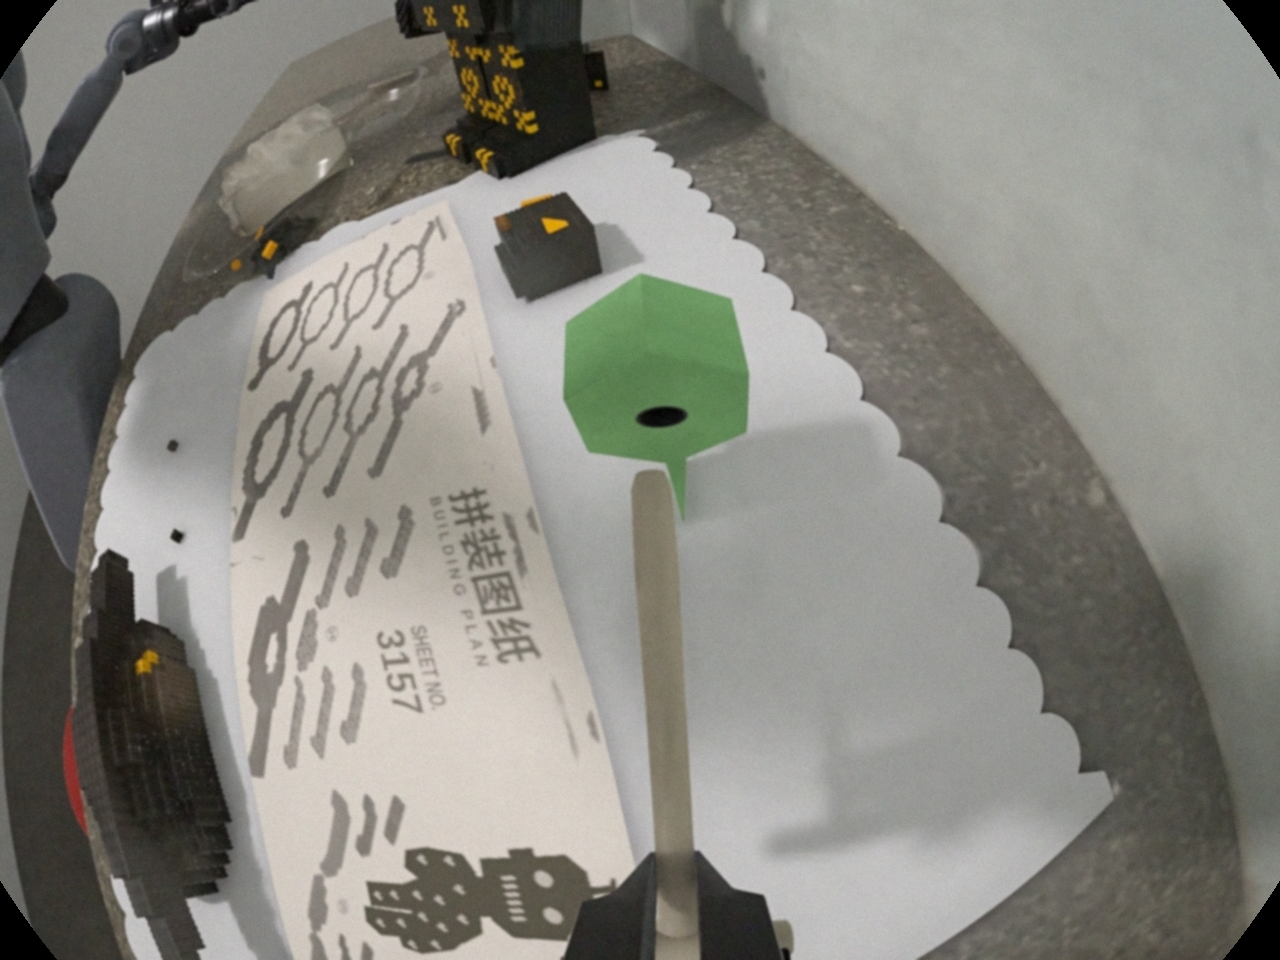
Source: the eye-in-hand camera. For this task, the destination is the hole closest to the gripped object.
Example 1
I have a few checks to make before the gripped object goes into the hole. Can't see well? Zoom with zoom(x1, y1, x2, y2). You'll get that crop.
zoom(500, 350, 770, 620)
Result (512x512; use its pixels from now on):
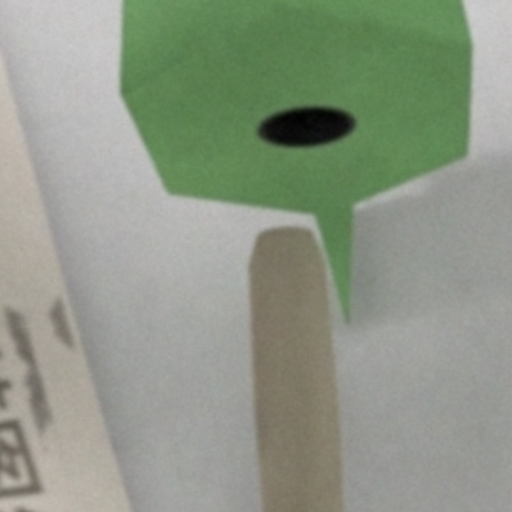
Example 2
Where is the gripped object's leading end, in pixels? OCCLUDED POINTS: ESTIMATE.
[284, 229]
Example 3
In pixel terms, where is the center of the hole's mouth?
[306, 127]
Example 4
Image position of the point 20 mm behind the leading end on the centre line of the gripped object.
[293, 354]
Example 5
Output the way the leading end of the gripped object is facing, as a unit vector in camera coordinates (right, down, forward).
[-0.05, -0.89, 0.45]
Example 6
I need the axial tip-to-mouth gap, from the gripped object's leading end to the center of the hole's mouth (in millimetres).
15.6 mm
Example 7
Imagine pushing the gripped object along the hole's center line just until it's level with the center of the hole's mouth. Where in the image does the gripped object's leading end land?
[277, 142]
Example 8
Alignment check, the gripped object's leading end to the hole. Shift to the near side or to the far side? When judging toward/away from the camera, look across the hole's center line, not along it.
Near side
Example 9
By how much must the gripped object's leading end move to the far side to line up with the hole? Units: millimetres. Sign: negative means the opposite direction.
-3.6
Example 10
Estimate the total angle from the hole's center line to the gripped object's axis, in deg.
1°
